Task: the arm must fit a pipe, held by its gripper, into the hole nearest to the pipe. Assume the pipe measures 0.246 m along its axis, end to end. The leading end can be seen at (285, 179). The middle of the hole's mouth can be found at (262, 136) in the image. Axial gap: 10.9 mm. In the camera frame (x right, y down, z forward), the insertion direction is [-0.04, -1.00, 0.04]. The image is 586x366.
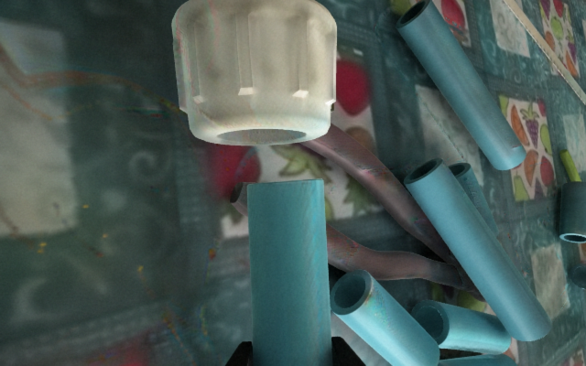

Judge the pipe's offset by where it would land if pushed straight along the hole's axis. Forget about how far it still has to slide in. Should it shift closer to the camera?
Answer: Yes
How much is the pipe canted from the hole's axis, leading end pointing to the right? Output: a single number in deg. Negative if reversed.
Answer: 0
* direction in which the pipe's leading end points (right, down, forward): [-0.04, -1.00, 0.05]
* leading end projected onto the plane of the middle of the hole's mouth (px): (283, 140)
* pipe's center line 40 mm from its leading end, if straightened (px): (291, 327)
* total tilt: 1 degree
